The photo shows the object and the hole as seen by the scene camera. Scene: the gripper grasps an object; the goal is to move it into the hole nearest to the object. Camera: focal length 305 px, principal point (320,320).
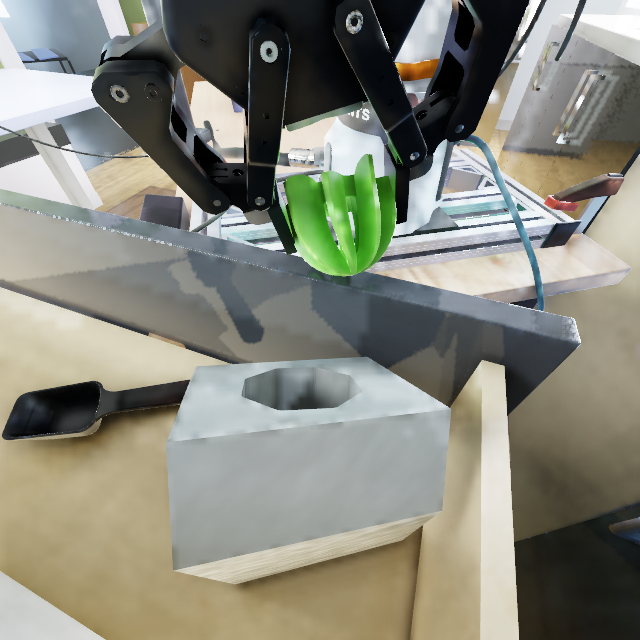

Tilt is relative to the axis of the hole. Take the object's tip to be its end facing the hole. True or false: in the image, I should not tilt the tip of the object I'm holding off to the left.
False
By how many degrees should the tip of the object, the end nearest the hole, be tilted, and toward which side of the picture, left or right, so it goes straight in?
13° to the left
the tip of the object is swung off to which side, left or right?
right
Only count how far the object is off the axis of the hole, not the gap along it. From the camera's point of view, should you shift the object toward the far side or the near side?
The near side
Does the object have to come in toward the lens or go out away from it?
in
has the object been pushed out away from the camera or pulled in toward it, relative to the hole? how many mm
pushed out away from the camera, 24.6 mm
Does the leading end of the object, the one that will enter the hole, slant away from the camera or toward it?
toward
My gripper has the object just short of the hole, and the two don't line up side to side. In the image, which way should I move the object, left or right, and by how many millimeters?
Left, 25.2 mm
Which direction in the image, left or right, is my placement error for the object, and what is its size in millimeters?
Right, 25.2 mm
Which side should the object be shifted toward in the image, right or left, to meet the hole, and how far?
Left, 25.2 mm
